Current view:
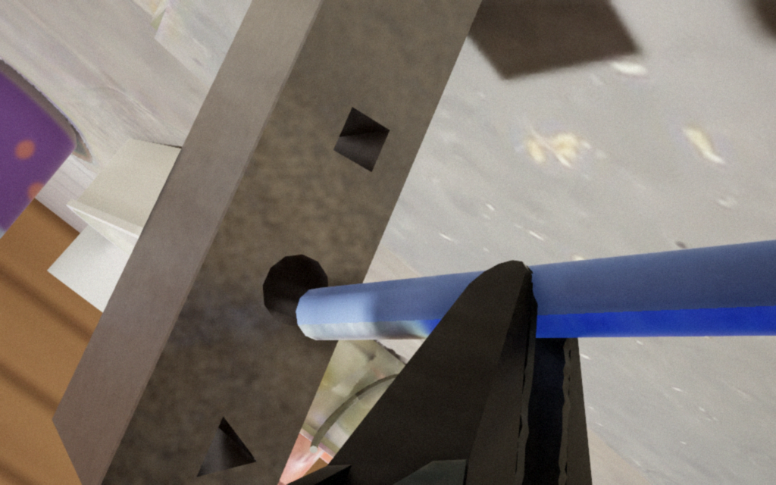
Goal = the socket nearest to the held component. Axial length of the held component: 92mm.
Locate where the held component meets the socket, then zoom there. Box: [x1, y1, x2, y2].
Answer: [200, 190, 420, 410]
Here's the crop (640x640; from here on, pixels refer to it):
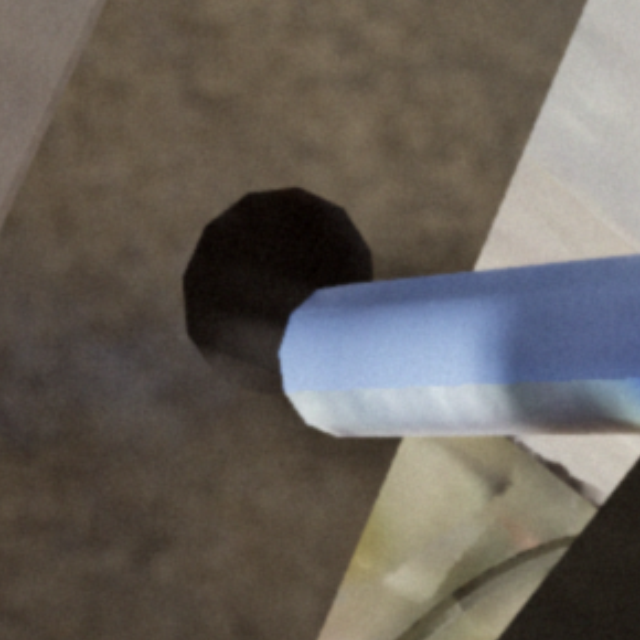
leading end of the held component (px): (344, 360)
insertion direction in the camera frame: [-0.50, -0.06, 0.86]
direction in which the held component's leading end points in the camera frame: [-0.62, 0.11, 0.78]
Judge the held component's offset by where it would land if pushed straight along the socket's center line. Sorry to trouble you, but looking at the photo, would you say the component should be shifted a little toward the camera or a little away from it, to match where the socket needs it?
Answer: toward
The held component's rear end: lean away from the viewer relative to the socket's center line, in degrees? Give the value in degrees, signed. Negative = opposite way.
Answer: 5
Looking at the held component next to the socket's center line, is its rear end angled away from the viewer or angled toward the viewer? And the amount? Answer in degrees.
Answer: away, 5°
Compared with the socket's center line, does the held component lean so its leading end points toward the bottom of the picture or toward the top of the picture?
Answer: down
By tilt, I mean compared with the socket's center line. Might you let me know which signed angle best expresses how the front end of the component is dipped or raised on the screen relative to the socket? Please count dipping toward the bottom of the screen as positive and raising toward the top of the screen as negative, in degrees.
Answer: +12°
